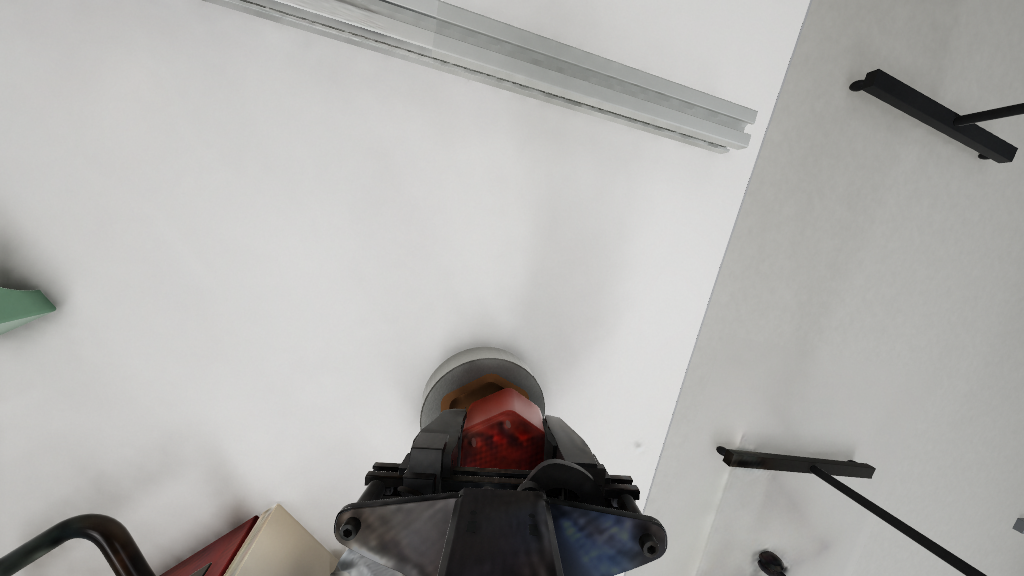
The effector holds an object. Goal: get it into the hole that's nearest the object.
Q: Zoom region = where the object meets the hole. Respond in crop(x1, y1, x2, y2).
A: crop(390, 300, 600, 510)
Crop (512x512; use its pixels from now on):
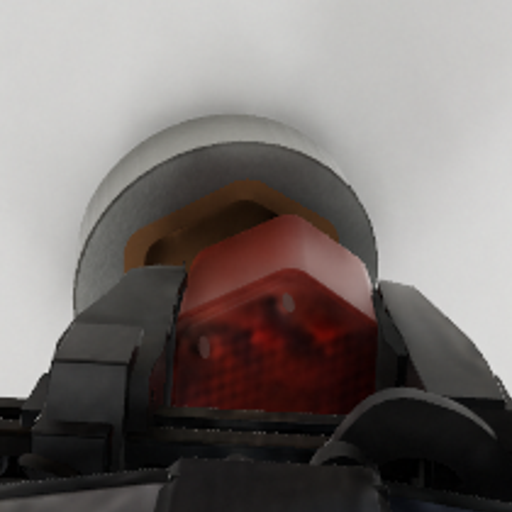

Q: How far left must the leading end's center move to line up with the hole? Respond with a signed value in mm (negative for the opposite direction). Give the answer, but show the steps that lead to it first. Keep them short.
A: Leading end at (277, 306), hole at (232, 287)
Gap along the axis ≈ 8.9 mm
Pushed straight in, it lands at (270, 284)
Its miss has a component of 37.0 px right
Scale that way ≈ 4.28 px/mm
Offset = 37.0 / 4.28 = 8.6 mm
Answer: 8.6

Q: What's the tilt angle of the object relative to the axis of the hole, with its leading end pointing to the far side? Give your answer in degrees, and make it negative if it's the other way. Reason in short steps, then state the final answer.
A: Leading end at (277, 306)
30 mm back along its center line: (276, 366)
If it were straight, that would be at (307, 398)
The difference has a component of 36.3 px to the near side
At about 4.45 px/mm, that's 36.3 / 4.45 = 8.2 mm
Its tail end leans asin(8.2 / 30) = 16° that way, so its leading end points to the far side
Answer: 16

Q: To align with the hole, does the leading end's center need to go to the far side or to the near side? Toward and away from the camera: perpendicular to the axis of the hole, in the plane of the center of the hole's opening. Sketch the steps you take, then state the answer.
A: Leading end at (277, 306), hole at (232, 287)
Gap along the axis ≈ 8.9 mm
Pushed straight in, it lands at (270, 284)
Its miss has a component of 10.3 px to the far side
Scale that way ≈ 3.73 px/mm
Offset = 10.3 / 3.73 = 2.8 mm
Answer: Near side

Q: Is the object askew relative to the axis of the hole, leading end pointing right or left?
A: Right

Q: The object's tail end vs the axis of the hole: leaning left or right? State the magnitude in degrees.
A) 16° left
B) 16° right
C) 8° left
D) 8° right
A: C

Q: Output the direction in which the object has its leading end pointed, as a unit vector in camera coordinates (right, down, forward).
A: [-0.02, 0.04, 1.00]
